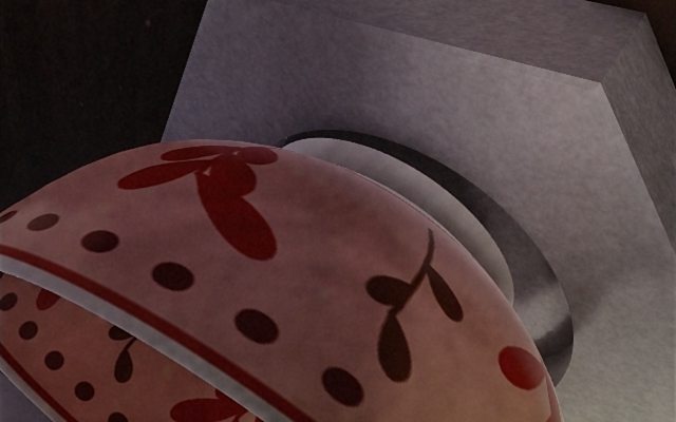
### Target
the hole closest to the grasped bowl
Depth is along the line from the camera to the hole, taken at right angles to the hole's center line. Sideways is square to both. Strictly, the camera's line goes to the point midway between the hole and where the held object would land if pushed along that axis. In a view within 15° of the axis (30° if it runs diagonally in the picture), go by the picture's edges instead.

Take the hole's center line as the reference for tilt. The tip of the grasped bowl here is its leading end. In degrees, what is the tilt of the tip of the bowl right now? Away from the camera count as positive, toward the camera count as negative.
-6.5°
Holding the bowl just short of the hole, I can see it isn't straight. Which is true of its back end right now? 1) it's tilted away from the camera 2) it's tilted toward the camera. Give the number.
1
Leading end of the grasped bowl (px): [382, 244]
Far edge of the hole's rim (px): [339, 352]
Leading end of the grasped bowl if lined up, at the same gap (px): [383, 297]
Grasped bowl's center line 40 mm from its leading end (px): [269, 409]
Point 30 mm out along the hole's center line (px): [319, 386]
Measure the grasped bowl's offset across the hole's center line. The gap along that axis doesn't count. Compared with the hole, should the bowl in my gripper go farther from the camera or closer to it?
It should go farther from the camera.
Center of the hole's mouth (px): [394, 283]
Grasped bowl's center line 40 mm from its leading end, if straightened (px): [266, 396]
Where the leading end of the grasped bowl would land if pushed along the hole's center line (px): [394, 229]
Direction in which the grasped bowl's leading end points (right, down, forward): [0.52, -0.69, 0.50]
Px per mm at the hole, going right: 4.7
